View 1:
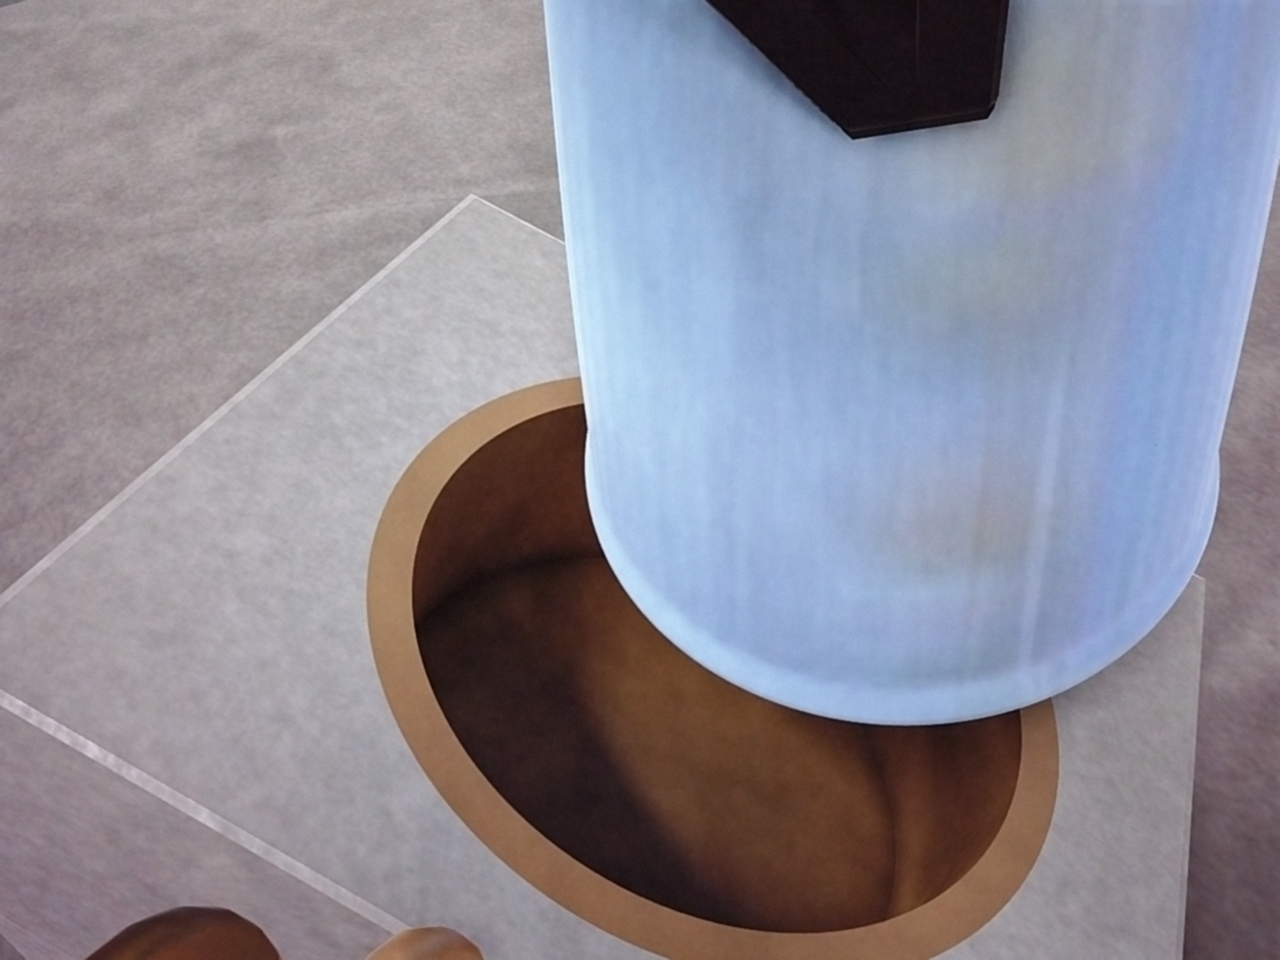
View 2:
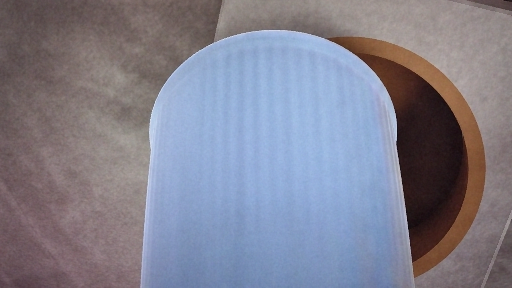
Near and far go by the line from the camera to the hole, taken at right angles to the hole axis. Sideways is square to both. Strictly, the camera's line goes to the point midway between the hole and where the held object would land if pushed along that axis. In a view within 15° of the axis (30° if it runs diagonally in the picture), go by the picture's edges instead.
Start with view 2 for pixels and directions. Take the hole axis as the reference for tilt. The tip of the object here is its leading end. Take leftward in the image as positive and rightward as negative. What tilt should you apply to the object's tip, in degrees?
-15.1°
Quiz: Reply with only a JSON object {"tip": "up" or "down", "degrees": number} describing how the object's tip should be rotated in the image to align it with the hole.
{"tip": "down", "degrees": 23.2}
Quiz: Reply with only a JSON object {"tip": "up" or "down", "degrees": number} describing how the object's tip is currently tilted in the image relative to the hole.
{"tip": "up", "degrees": 23.2}
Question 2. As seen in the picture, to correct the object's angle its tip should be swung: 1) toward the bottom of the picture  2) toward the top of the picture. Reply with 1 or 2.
1
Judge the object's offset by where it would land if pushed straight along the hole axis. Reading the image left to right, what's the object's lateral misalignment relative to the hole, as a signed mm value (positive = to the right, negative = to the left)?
-22.4 mm
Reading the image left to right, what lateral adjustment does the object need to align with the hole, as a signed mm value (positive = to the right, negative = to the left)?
+22.4 mm
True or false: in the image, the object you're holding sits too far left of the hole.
True
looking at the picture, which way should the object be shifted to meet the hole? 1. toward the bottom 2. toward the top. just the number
1
